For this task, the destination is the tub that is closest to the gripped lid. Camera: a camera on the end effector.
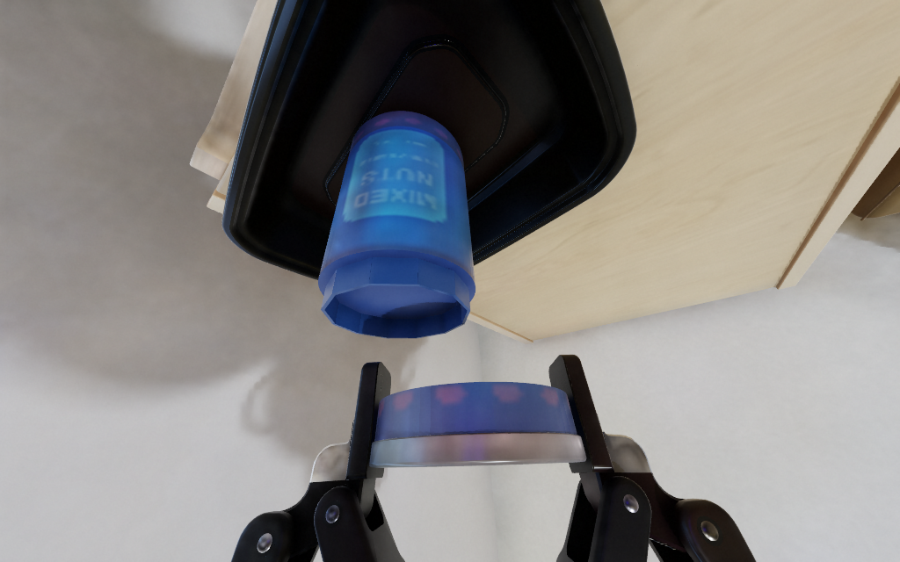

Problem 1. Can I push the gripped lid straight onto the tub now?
No. Swing the gripped lid's tail end 5° farther from the camera, pivoting on its leading end. Shift the gripped lid 31.1 mm left. Then guide it straight on.
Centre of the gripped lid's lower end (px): (471, 404)
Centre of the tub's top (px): (399, 318)
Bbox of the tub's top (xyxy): [322, 284, 468, 338]
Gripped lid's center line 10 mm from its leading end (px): (473, 432)
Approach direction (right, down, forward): [-0.04, -0.87, 0.49]
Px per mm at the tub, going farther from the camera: 0.8
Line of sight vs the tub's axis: 69°
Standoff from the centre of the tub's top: 37.4 mm
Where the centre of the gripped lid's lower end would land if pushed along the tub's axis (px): (465, 317)
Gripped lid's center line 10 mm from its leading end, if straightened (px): (473, 432)
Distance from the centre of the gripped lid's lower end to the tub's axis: 31.1 mm
